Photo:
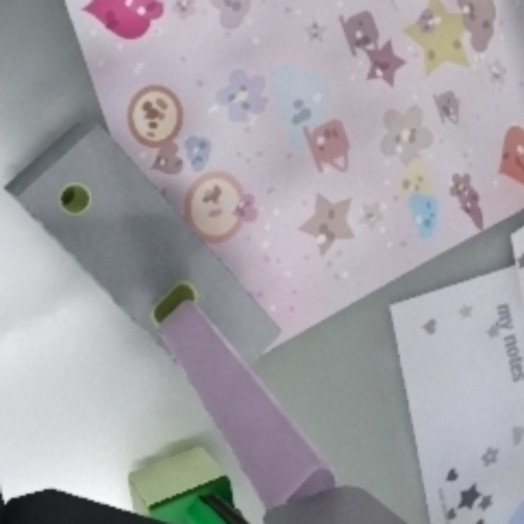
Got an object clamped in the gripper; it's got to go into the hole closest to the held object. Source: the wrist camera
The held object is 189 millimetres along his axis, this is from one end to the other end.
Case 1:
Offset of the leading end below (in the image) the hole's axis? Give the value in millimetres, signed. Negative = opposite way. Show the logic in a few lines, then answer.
Leading end at [177, 317], hole at [174, 305]
Gap along the axis ≈ 4.9 mm
Pushed straight in, it lands at [172, 313]
Its miss has a component of 7.8 px toward the bottom of the picture
Scale that way ≈ 2.93 px/mm
Offset = 7.8 / 2.93 = 2.7 mm
Answer: 2.7
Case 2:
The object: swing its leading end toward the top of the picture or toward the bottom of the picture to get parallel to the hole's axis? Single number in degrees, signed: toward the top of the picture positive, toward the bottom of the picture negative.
-4
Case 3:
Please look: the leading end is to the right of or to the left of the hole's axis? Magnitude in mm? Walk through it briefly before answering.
Leading end at [177, 317], hole at [174, 305]
Gap along the axis ≈ 4.9 mm
Pushed straight in, it lands at [172, 313]
Its miss has a component of 2.1 px left
Scale that way ≈ 2.82 px/mm
Offset = 2.1 / 2.82 = 0.7 mm
Answer: 0.7 mm left
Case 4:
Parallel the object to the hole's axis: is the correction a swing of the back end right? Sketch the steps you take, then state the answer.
Leading end at [177, 317]
50 mm back along its center line: [220, 379]
If it were straight, that would be at [241, 363]
The difference has a component of 20.5 px left
At about 3.46 px/mm, that's 20.5 / 3.46 = 5.9 mm
Its back end leans asin(5.9 / 50) = 7° that way, so its leading end points right
Answer: yes
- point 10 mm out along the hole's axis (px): [185, 312]
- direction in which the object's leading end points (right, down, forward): [-0.31, -0.11, 0.94]
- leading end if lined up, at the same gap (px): [179, 309]
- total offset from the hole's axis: 2.8 mm
